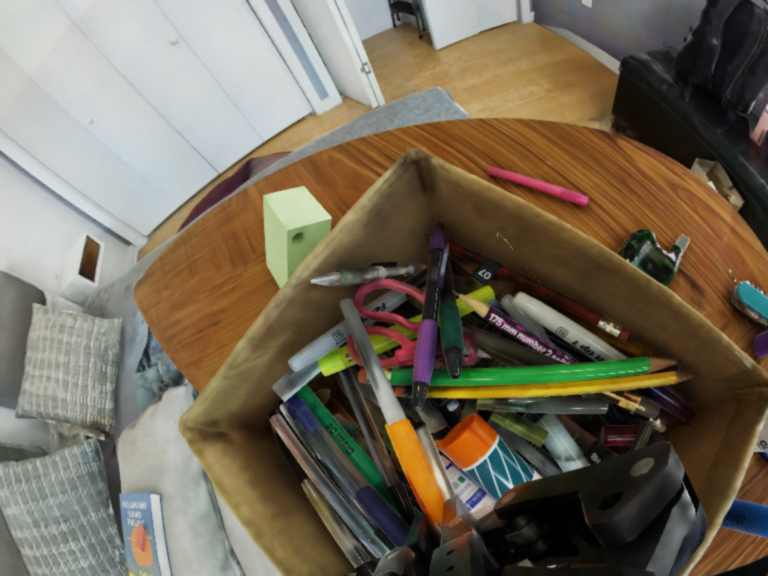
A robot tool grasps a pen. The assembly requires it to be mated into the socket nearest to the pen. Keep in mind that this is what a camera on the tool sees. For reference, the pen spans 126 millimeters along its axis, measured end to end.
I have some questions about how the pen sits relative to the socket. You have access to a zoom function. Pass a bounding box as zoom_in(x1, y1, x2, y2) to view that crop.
zoom_in(260, 220, 410, 370)
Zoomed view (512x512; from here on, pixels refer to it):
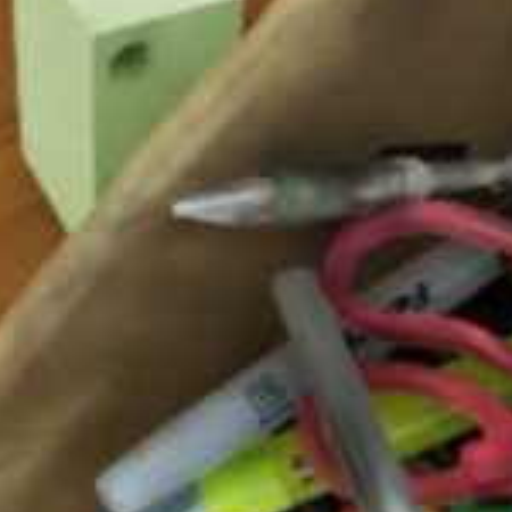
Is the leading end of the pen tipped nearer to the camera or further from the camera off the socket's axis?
Further
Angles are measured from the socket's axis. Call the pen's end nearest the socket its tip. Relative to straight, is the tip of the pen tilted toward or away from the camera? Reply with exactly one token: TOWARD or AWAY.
AWAY
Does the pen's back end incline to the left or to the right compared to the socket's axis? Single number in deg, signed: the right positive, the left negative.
-12
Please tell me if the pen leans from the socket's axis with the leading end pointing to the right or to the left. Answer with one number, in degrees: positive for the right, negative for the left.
+12
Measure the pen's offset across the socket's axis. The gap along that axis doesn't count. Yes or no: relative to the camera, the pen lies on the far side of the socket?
No
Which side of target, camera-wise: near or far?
Near.
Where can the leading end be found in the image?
(293, 281)
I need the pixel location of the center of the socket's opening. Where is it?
(132, 62)
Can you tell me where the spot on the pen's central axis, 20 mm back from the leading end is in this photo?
(333, 377)
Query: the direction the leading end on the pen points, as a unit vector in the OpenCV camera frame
[-0.37, -0.74, 0.56]
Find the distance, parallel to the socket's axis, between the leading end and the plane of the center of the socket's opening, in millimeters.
65.7 mm
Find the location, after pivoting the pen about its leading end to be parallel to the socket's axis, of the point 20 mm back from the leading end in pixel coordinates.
(358, 368)
